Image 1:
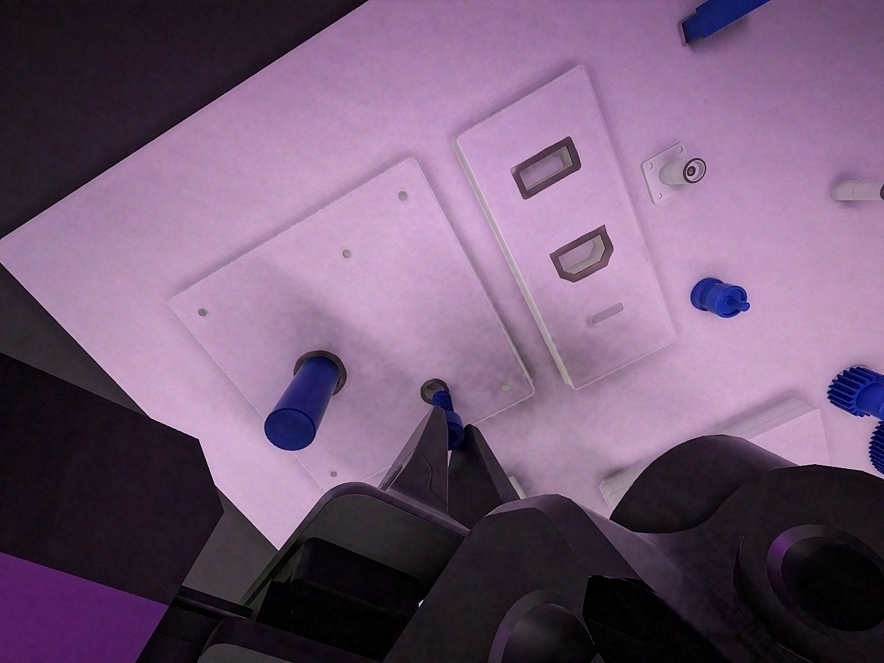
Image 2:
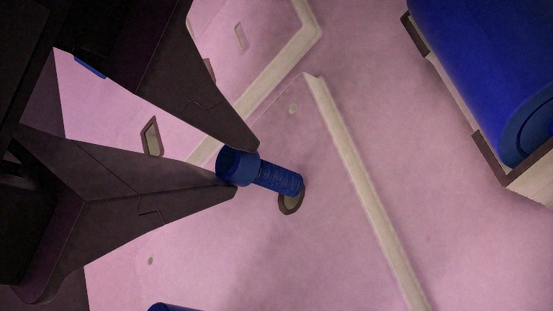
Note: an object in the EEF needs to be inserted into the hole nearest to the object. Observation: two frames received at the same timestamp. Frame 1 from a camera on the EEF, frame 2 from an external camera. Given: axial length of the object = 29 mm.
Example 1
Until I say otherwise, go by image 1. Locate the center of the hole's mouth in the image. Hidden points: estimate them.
[434, 392]

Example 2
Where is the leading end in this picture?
[441, 398]

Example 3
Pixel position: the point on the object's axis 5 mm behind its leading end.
[442, 404]

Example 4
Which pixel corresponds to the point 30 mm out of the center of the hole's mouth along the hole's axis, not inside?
[438, 431]

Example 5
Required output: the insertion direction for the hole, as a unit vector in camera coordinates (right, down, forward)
[-0.07, -0.33, 0.94]

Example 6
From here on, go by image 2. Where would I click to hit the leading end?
[294, 185]

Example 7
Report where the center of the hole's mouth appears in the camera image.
[291, 196]

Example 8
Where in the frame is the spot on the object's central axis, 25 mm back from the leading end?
[235, 164]

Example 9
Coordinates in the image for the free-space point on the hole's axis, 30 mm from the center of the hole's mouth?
[219, 172]

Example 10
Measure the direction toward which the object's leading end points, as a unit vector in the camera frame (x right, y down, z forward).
[0.74, 0.28, 0.61]

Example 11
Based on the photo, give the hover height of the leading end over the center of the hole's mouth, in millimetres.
1.0 mm

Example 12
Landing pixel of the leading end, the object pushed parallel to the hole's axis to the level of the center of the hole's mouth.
[296, 186]

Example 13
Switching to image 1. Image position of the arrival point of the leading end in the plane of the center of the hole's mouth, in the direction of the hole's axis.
[441, 397]

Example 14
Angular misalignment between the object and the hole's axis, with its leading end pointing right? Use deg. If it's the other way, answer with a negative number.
0

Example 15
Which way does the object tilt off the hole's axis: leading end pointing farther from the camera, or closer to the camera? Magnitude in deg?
0°

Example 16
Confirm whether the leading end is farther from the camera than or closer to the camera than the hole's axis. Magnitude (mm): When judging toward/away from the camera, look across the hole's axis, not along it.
Farther, 2.9 mm
